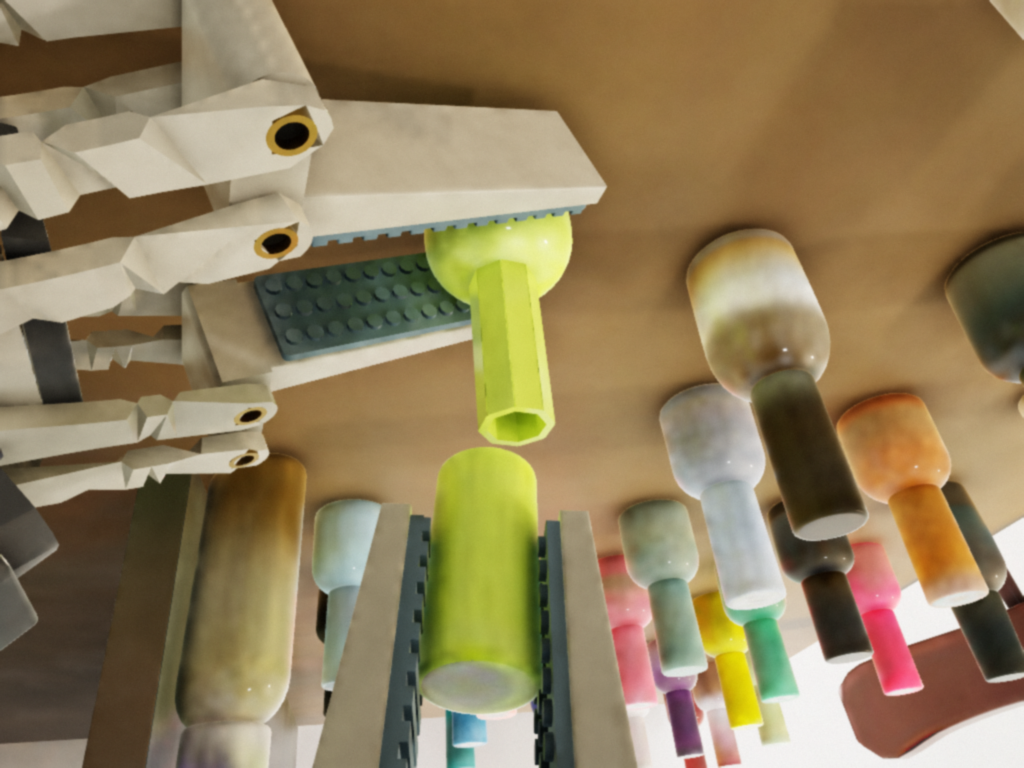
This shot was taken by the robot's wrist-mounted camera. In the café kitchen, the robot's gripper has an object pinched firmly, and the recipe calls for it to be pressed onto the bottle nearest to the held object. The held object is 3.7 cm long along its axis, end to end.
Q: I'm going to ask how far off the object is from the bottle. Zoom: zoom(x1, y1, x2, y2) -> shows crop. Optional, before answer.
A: zoom(210, 348, 630, 768)
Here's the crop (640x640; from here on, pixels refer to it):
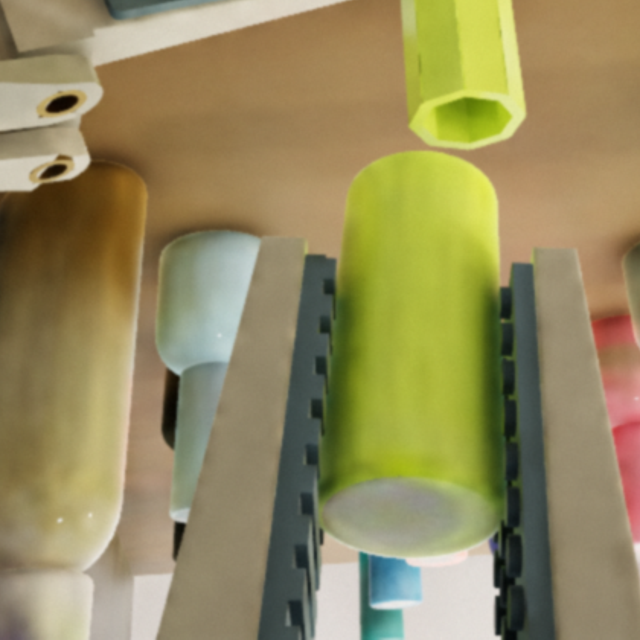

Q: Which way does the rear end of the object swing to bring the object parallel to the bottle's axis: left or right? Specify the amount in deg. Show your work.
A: Leading end at [422, 198]
30 mm back along its center line: [412, 448]
If it were straight, that would be at [443, 475]
The difference has a component of 26.2 px left
At about 10.66 px/mm, that's 26.2 / 10.66 = 2.5 mm
Its rear end leans asin(2.5 / 30) = 5° that way, so its leading end points right
Answer: right, 5 deg

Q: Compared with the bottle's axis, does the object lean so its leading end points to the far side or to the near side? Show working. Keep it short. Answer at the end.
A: If it were straight, the object would be seen about 62° from end-on
It's seen about 49° from end-on
Its rear end leans 62 - 49 = 13° to the near side, so its leading end points to the far side
Answer: far side

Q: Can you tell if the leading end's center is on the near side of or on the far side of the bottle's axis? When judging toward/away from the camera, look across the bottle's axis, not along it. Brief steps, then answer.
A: Leading end at [422, 198], bottle at [467, 120]
Gap along the axis ≈ 5.8 mm
Pushed straight on, it lands at [418, 153]
Its miss has a component of 27.6 px to the far side
Scale that way ≈ 4.53 px/mm
Offset = 27.6 / 4.53 = 6.1 mm
Answer: far side

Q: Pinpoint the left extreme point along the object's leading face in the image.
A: [347, 200]

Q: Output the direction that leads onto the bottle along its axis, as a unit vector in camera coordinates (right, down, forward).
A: [-0.09, -0.82, 0.57]

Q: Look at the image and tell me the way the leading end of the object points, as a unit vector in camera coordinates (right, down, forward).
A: [0.01, -0.67, 0.74]
